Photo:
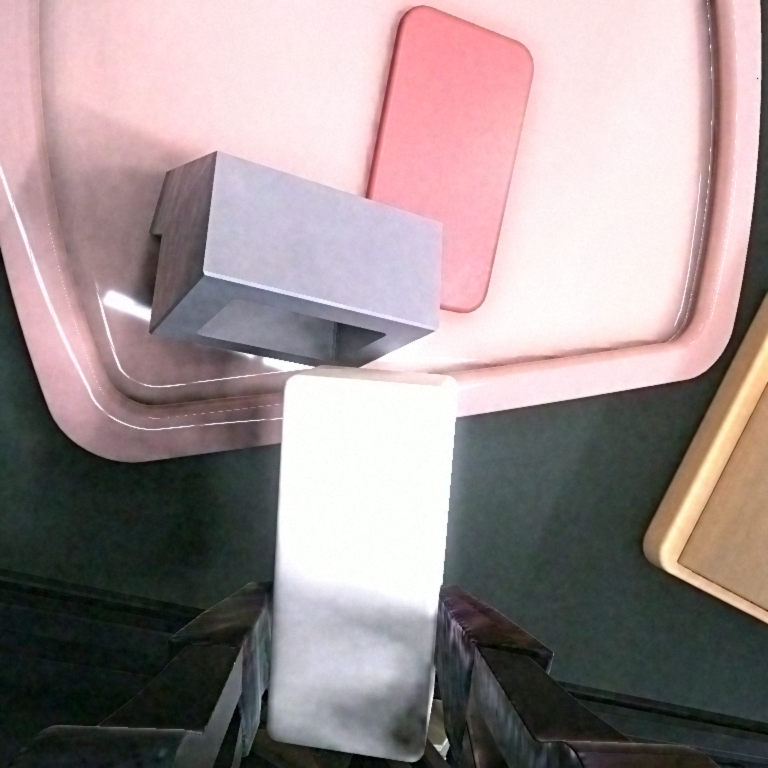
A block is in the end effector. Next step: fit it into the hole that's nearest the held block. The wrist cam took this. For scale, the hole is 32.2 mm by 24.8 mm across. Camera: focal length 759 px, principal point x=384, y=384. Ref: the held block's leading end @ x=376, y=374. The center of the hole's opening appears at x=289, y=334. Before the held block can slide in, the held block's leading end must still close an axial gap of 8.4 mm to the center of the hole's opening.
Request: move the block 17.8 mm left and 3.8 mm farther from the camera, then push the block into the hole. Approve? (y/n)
No. Swing the block's tail end 22° closer to the camera, pivoting on its leading end. Turn it 37° clockwise, as seen from its tail end. Then make that move, and slide it straight in.
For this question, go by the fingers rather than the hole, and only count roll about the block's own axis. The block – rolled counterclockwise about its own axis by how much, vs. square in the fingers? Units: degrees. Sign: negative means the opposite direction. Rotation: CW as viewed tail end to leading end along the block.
13
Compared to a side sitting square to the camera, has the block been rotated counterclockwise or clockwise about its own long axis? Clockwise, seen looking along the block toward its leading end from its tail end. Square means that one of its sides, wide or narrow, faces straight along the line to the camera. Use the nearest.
counterclockwise
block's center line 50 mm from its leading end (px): x=360, y=617
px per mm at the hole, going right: 5.0
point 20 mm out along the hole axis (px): x=281, y=430
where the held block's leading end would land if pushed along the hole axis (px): x=378, y=334
